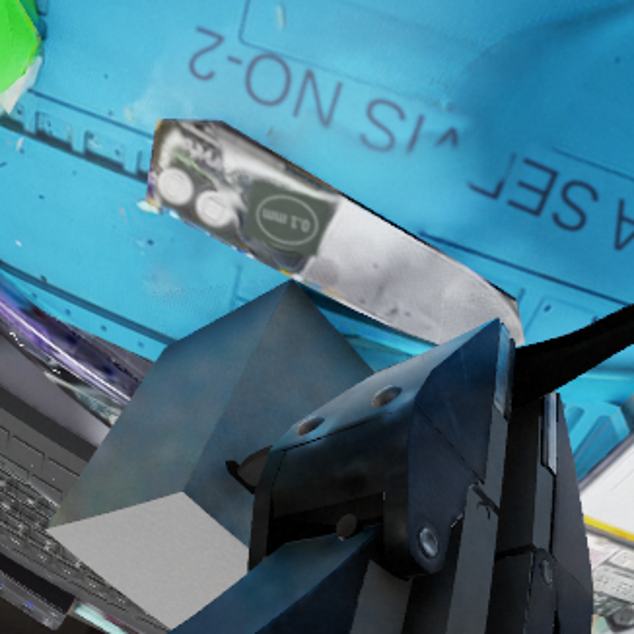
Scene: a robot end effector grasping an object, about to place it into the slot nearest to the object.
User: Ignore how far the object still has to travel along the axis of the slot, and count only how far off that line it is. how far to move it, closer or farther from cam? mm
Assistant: farther, 1.7 mm
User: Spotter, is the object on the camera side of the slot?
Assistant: Yes
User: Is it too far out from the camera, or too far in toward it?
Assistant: Too far in toward the camera, 1.7 mm.
